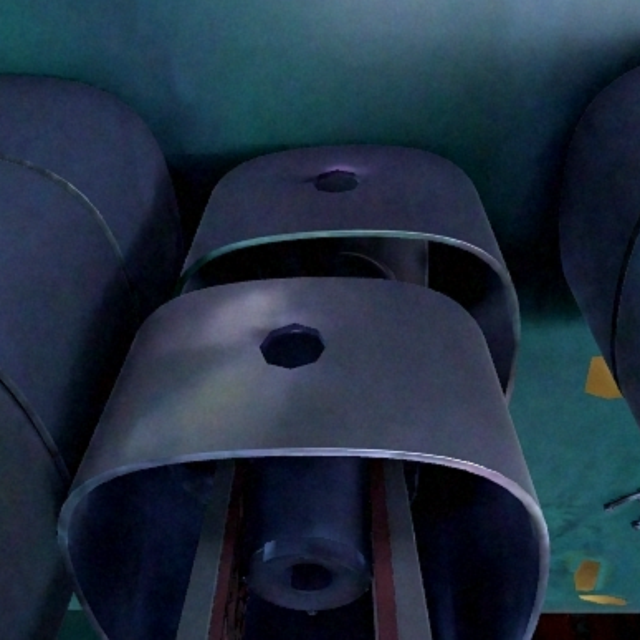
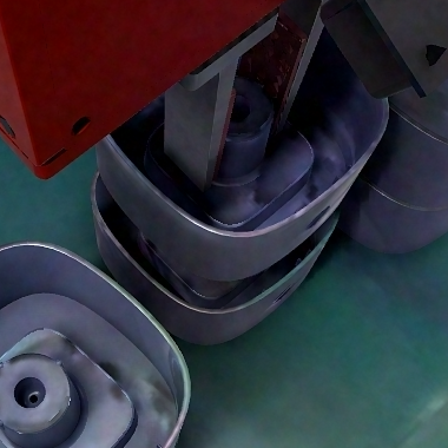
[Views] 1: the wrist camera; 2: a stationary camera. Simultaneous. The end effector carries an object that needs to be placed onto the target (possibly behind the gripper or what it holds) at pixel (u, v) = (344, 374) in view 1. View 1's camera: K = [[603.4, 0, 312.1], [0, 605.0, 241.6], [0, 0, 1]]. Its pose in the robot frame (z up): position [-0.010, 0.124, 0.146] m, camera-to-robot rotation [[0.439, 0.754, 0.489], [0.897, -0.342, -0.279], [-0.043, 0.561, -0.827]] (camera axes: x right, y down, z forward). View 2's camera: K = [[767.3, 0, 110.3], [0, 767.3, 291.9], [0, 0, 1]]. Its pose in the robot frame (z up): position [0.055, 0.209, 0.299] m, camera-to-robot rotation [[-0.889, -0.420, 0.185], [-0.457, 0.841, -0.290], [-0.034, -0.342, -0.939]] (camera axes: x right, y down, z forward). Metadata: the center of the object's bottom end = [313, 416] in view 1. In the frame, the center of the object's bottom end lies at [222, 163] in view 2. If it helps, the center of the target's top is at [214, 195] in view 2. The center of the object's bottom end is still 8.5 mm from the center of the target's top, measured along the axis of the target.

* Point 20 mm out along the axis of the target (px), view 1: [344, 444]
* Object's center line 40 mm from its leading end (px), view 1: [306, 590]
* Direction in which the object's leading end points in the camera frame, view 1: [0.03, -0.53, 0.84]
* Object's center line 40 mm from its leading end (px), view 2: [237, 103]
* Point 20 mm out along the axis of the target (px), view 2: [220, 168]
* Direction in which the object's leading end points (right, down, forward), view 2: [0.03, 0.31, 0.95]
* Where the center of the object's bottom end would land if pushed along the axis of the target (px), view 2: [220, 174]
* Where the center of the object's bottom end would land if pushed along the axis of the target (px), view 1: [314, 388]
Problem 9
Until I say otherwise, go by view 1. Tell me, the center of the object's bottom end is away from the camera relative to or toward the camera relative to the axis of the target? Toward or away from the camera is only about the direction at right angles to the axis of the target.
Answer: Away
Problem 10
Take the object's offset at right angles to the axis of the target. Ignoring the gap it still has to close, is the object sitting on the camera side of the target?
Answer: No
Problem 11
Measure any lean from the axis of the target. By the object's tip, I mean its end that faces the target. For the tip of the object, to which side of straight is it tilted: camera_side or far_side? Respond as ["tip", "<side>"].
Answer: ["tip", "far_side"]
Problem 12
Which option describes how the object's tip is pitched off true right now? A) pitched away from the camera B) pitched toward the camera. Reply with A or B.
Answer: A
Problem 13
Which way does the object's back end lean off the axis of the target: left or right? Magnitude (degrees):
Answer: Right, 1°
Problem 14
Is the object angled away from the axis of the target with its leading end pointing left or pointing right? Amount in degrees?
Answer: Left, 1°
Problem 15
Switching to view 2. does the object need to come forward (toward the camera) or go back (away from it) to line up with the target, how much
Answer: forward, 8.9 mm
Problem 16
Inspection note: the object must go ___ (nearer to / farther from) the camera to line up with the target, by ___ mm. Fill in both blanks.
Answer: Nearer to, 8.9 mm
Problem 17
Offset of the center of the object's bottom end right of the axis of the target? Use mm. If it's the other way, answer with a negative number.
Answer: +0.6
